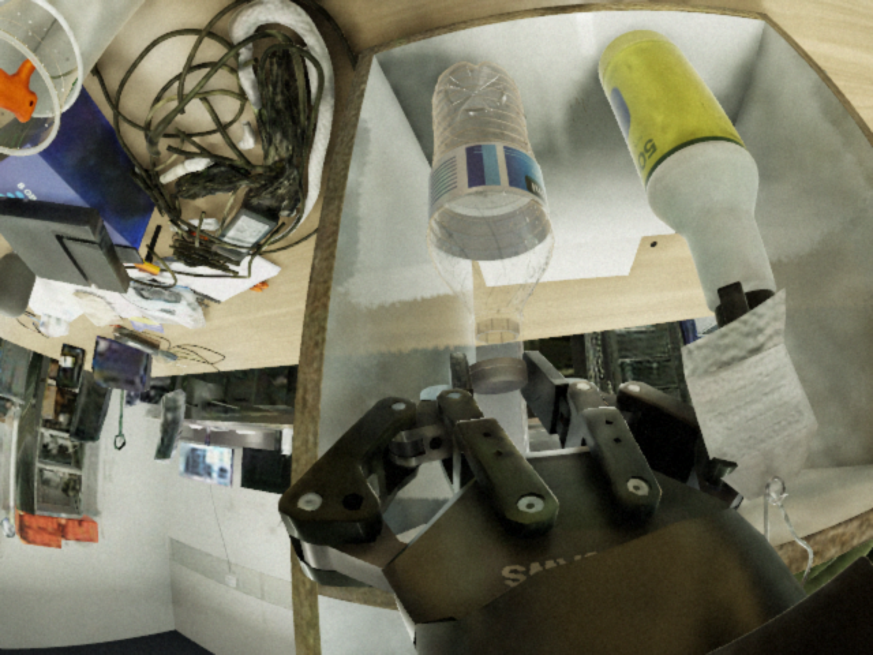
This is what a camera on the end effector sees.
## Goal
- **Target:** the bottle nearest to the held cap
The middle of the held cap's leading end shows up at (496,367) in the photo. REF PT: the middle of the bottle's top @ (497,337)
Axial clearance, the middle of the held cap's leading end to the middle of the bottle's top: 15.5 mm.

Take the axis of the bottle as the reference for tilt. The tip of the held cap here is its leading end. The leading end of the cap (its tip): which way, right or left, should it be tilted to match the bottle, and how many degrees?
Right, 4°

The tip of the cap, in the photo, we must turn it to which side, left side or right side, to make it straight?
right

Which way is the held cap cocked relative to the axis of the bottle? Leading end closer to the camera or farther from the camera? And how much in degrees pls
farther, 2 deg

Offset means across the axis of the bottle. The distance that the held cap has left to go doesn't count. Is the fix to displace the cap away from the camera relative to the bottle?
Yes

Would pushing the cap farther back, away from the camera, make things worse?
No

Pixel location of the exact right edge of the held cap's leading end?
(525,363)

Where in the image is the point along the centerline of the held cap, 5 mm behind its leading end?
(497,378)

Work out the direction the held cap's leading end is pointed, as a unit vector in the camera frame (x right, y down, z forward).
[-0.07, -0.92, 0.40]

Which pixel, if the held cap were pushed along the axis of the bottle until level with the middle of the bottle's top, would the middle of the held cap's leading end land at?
(494,333)
